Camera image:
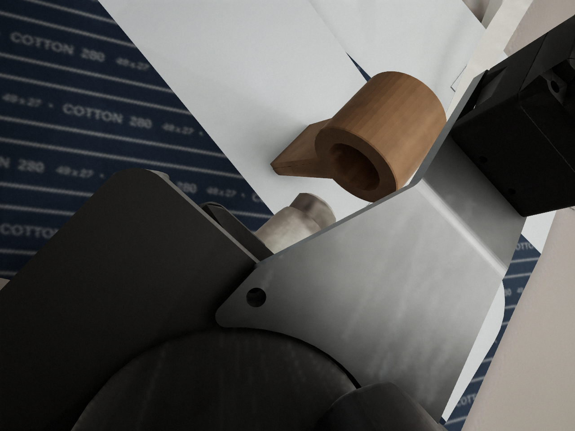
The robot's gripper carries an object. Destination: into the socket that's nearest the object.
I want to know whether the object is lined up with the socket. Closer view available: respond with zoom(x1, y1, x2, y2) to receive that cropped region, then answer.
zoom(250, 130, 410, 290)
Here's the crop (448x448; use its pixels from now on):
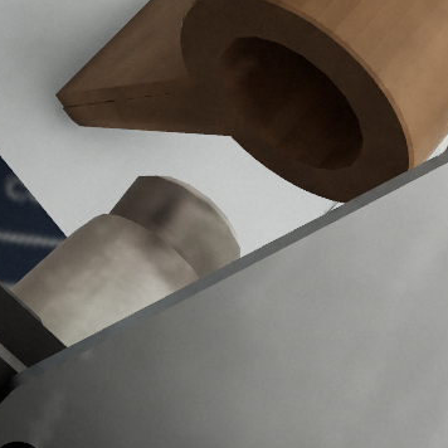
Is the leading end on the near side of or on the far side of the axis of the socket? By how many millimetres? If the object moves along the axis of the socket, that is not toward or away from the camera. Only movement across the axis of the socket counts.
far side, 15 mm
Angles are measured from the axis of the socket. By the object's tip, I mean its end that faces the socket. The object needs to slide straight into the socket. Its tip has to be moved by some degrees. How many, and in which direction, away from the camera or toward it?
3 degrees, toward the camera.
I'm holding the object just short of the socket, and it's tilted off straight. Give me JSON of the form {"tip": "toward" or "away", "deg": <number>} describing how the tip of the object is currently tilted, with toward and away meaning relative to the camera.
{"tip": "away", "deg": 3}
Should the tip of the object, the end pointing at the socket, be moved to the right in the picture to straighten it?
Yes
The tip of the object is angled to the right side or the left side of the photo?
It is angled to the left side.
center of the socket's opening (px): (287, 105)
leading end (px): (192, 215)
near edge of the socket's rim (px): (320, 69)
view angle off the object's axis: 65 deg
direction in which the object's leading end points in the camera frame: [0.61, -0.71, 0.36]
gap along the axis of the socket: 19 mm
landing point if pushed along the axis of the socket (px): (259, 140)
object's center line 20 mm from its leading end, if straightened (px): (115, 300)
